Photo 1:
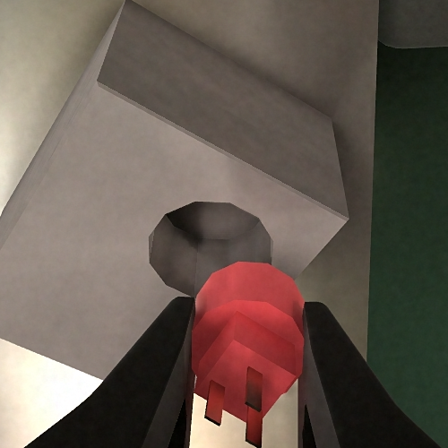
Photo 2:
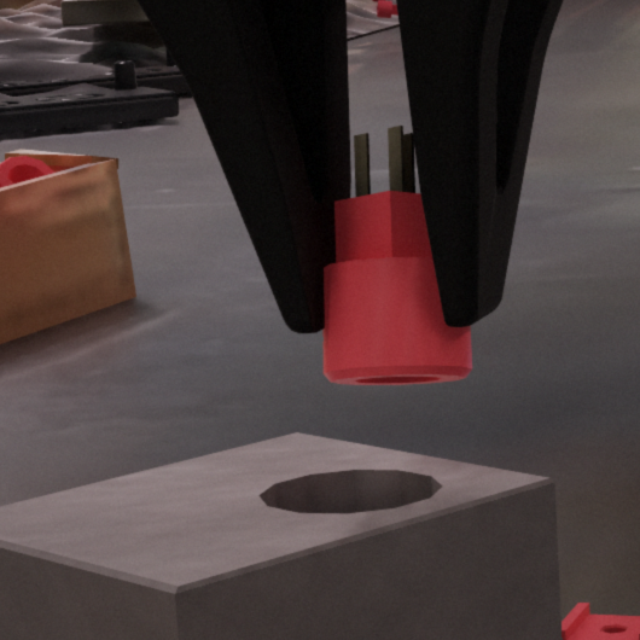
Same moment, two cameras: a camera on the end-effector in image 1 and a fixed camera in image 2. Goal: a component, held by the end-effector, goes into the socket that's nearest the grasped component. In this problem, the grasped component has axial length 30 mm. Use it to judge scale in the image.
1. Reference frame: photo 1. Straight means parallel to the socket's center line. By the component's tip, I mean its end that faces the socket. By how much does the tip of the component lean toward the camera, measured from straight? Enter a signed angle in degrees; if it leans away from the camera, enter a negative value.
-15°

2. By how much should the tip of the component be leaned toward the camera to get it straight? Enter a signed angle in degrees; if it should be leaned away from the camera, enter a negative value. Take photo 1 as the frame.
15°

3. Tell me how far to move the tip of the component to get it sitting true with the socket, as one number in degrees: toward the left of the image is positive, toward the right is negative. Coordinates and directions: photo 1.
3°

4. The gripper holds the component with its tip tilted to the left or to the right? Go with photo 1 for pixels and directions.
The tip is tilted to the right.

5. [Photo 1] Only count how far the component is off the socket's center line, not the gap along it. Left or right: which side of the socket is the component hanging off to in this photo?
right

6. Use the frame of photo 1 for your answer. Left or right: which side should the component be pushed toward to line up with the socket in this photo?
left
